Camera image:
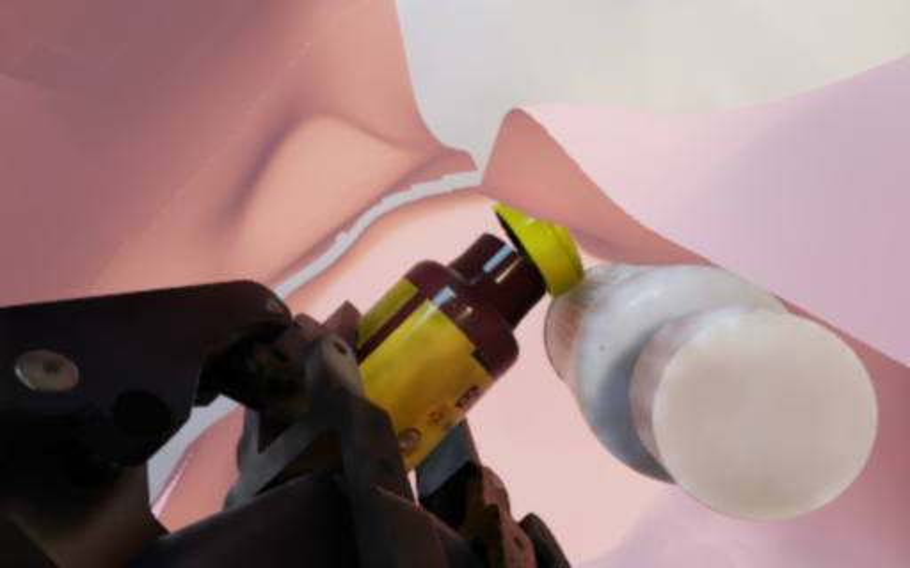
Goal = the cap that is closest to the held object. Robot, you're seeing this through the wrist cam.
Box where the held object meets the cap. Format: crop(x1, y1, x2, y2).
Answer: crop(280, 130, 620, 470)
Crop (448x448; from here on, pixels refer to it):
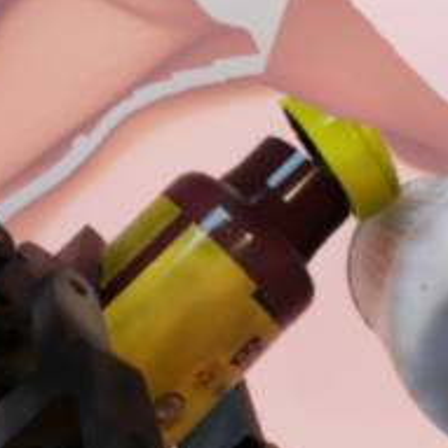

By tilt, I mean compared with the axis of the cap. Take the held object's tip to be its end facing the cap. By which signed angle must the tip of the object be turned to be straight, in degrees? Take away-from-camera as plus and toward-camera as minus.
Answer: -13°

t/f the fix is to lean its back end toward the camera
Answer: false

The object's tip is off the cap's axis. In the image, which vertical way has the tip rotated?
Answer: Up

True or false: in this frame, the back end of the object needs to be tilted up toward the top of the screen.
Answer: True

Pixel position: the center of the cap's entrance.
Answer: (319, 162)

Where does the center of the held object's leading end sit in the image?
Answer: (306, 178)

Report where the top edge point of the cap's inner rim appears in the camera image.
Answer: (283, 107)

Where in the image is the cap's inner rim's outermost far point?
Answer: (315, 164)

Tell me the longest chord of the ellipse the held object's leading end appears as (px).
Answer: 116 px

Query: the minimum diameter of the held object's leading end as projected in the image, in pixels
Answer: 29 px

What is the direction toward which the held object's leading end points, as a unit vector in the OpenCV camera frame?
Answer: [0.71, -0.70, 0.13]

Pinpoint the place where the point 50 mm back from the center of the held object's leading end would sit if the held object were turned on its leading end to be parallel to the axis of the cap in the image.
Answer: (155, 276)

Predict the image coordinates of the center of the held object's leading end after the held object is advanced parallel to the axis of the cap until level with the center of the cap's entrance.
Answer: (322, 167)
